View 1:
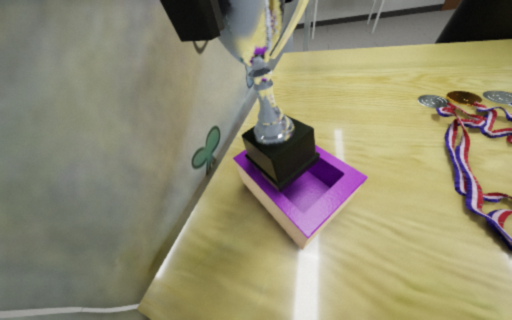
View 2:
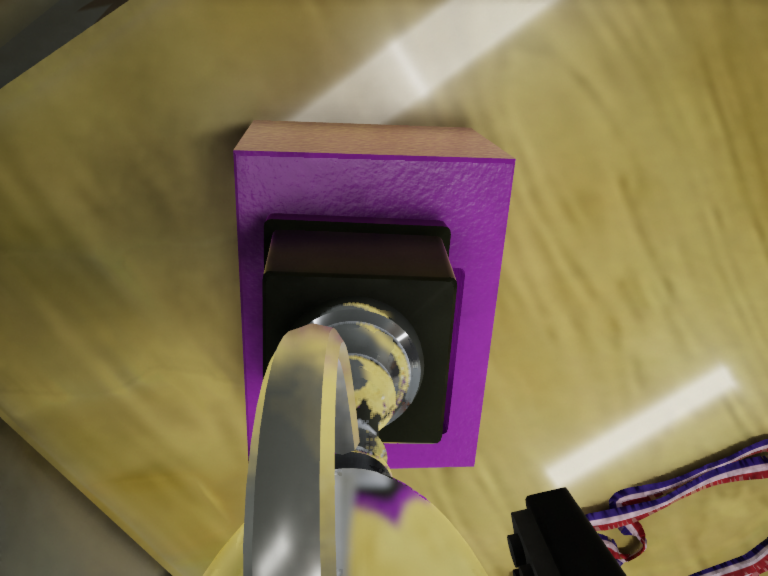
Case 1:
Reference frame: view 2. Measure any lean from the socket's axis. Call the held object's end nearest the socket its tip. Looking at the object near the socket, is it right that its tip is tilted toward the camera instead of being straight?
No
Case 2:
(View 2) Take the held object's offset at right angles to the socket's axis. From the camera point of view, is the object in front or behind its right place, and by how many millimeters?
In front, 18.9 mm
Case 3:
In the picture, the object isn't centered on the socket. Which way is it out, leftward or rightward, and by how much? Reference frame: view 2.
Leftward, 2.4 mm
